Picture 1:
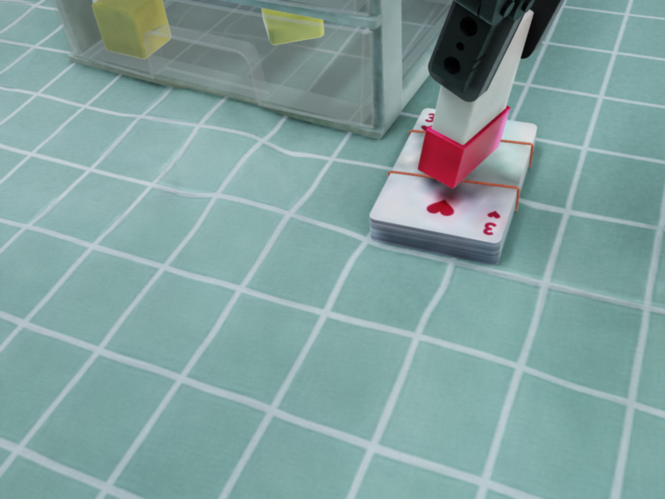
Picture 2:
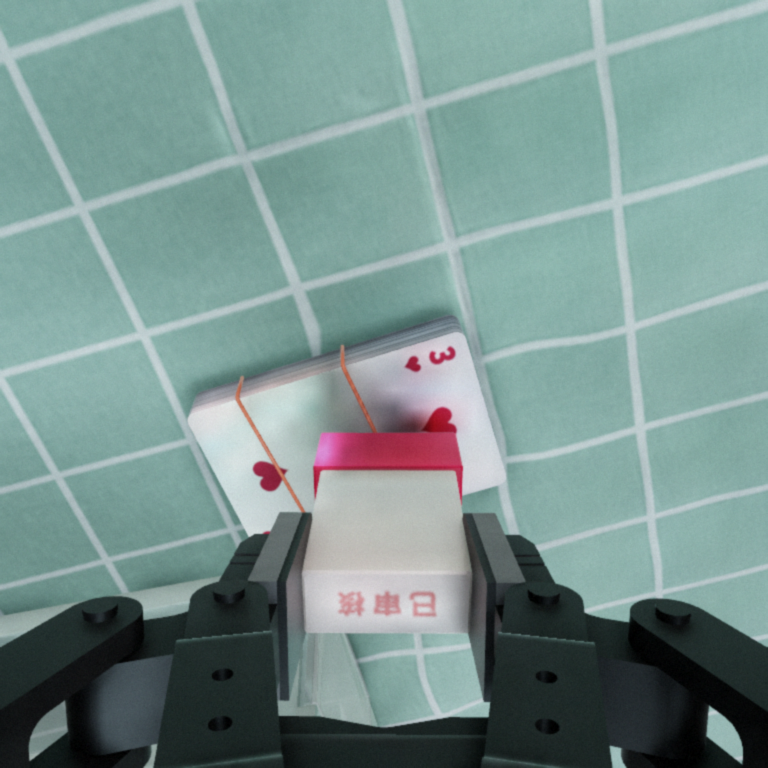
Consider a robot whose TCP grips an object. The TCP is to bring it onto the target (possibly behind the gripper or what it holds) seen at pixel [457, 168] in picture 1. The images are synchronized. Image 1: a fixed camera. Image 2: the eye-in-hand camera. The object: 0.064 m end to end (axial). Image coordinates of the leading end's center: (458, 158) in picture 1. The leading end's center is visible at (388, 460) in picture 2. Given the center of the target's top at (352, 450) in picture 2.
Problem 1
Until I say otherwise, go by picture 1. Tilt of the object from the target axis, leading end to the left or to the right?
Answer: left

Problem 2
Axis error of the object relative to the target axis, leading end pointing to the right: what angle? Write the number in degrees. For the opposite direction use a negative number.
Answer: -9

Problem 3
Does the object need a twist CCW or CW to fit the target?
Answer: It needs an 18° twist CCW.

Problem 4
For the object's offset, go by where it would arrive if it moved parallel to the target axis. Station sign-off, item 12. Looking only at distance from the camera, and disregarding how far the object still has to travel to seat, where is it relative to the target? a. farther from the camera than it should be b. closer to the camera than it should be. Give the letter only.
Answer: b

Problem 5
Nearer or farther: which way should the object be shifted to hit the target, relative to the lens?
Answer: Farther
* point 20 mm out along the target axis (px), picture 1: (459, 131)
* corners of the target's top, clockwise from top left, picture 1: (421, 106), (540, 124), (503, 245), (365, 217)
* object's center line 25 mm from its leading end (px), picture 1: (471, 109)
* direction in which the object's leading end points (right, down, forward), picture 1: [-0.08, 0.68, 0.73]
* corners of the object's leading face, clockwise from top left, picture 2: (320, 431), (456, 432), (454, 488), (322, 488)
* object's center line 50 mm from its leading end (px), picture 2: (387, 563)
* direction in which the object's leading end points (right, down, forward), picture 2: [0.01, -0.34, 0.94]
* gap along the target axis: 14.7 mm
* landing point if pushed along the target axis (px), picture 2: (385, 432)
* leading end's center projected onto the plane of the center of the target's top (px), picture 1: (457, 185)

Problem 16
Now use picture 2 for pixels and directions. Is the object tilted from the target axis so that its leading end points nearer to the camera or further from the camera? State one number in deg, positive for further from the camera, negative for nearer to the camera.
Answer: 8

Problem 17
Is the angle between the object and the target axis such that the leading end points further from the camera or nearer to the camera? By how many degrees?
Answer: further, 8 deg

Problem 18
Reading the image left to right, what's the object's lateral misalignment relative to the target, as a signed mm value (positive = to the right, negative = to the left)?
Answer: +10.2 mm

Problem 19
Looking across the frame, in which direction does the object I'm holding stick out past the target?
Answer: To the right.
